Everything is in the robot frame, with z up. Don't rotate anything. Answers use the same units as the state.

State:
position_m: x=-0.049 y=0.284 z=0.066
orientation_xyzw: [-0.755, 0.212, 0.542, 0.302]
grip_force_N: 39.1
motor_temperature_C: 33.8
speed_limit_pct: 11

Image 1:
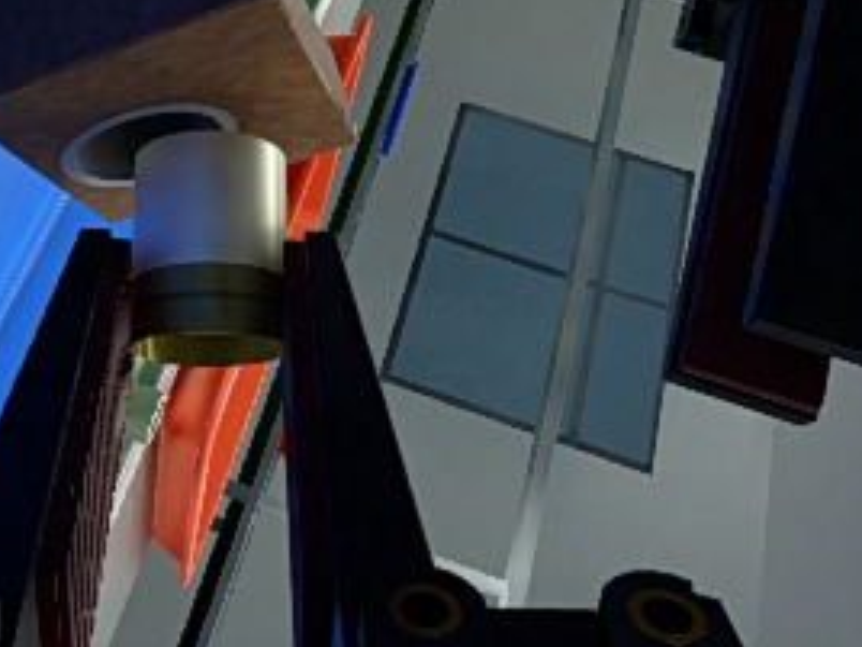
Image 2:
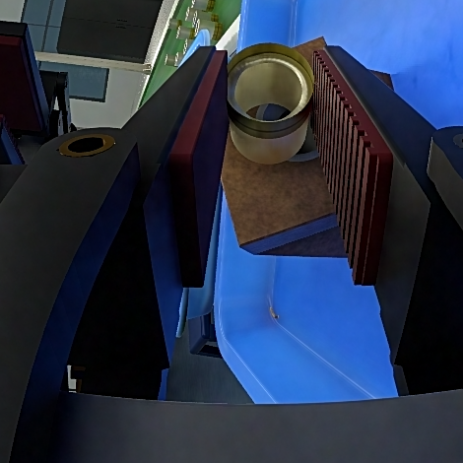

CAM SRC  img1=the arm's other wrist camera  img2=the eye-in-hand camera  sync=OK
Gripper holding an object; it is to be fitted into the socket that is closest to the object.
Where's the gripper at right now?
x=-0.049 y=0.284 z=0.066

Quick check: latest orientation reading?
[-0.755, 0.212, 0.542, 0.302]

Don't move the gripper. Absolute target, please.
x=-0.049 y=0.284 z=0.066
